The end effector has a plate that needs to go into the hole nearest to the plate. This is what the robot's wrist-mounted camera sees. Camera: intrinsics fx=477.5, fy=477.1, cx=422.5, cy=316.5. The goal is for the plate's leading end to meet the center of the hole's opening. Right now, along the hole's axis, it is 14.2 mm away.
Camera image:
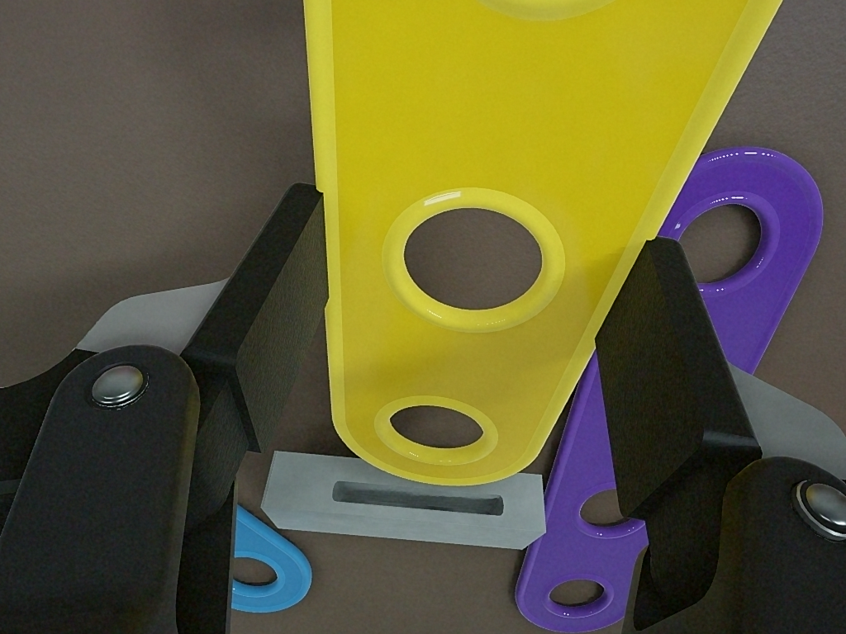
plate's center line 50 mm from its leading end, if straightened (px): [444, 403]

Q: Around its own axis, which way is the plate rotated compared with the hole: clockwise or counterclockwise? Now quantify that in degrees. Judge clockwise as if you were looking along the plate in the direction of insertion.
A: clockwise, 5 degrees

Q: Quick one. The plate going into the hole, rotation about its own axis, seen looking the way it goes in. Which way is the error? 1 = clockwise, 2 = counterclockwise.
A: 1
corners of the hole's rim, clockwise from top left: [334, 480], [503, 495], [504, 516], [330, 501]
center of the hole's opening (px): [418, 498]
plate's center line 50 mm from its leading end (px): [448, 368]
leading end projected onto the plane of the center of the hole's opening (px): [422, 491]
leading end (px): [425, 477]

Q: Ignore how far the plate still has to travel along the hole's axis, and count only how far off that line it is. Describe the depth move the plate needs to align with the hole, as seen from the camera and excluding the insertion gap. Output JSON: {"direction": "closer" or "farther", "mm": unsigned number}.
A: {"direction": "closer", "mm": 2.4}

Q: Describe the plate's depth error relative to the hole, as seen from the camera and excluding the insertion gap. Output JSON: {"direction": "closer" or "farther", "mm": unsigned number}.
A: {"direction": "farther", "mm": 2.4}

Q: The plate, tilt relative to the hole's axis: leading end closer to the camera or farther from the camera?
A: closer

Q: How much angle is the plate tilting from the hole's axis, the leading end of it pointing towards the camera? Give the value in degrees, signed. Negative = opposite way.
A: 10
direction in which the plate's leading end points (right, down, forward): [-0.10, 0.70, 0.71]
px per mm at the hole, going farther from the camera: 3.3
